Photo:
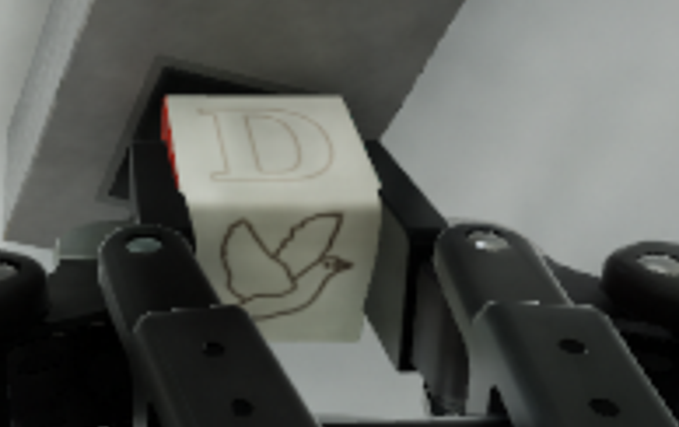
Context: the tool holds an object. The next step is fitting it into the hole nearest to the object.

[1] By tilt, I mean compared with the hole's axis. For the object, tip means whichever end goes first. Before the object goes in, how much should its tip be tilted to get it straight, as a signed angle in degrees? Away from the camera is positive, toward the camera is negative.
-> -4°
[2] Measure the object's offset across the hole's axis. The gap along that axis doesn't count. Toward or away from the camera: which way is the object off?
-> Away from the camera
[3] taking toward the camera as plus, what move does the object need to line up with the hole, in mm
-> +2.0 mm
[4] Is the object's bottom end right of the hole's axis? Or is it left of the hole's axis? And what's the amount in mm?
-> 4.5 mm right
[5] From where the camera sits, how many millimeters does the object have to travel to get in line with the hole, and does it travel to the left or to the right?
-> 4.5 mm, to the left
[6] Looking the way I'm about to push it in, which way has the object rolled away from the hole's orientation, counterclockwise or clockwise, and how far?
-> Counterclockwise, 17°.
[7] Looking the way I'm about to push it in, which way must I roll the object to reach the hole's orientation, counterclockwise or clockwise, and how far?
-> Clockwise, 17°.
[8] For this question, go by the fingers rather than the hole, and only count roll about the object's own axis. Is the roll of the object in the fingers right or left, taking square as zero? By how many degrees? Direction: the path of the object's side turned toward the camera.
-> 1 degree right
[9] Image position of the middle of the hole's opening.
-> (216, 152)
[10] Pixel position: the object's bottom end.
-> (244, 161)
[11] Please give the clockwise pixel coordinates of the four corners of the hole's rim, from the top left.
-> (163, 65), (332, 106), (263, 229), (107, 195)
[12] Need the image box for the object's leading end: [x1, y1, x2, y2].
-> [155, 92, 341, 225]
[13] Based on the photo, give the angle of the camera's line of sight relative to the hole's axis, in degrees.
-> 41
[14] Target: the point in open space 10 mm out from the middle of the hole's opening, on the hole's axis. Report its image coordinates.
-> (225, 189)
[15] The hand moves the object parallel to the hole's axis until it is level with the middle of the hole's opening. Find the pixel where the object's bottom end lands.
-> (242, 155)
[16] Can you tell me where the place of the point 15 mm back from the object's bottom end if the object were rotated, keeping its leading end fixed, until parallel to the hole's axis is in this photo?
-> (260, 220)
